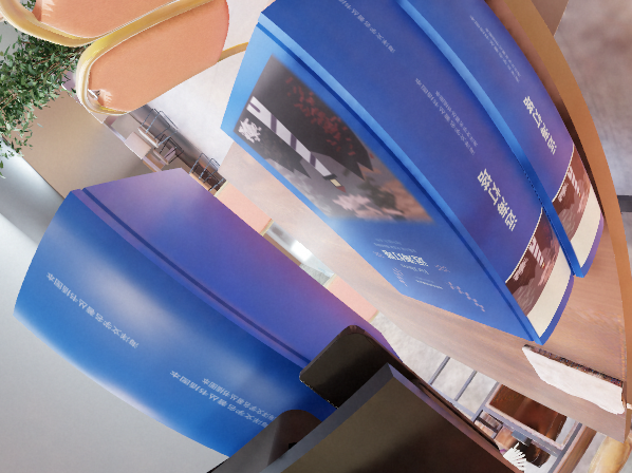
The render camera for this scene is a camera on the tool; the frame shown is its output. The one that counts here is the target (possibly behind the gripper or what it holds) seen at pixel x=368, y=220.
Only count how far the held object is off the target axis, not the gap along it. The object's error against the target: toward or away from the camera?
Toward
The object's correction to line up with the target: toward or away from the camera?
Away
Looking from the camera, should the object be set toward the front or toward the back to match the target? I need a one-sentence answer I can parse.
It should be set toward the back.
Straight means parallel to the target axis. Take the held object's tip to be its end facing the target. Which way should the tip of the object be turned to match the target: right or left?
Left
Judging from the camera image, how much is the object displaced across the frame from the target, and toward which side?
1.9 mm toward the right
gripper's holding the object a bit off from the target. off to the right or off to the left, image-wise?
to the right
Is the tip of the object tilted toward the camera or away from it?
toward
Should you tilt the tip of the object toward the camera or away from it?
away
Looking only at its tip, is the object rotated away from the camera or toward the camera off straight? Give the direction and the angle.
Toward the camera, 12.5°
